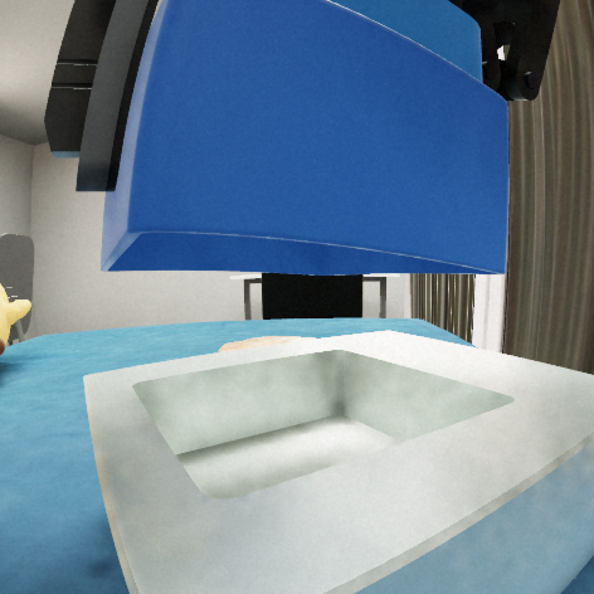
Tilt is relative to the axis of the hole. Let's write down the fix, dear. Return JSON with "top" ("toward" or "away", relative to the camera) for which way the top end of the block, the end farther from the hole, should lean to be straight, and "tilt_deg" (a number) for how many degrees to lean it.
{"top": "toward", "tilt_deg": 3.9}

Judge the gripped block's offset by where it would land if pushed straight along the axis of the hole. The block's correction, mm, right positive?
5 mm

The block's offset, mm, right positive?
-5 mm

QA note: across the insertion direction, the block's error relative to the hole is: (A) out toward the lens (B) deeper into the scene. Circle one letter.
A

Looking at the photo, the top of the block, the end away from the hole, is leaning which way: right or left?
right

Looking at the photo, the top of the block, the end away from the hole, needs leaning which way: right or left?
left
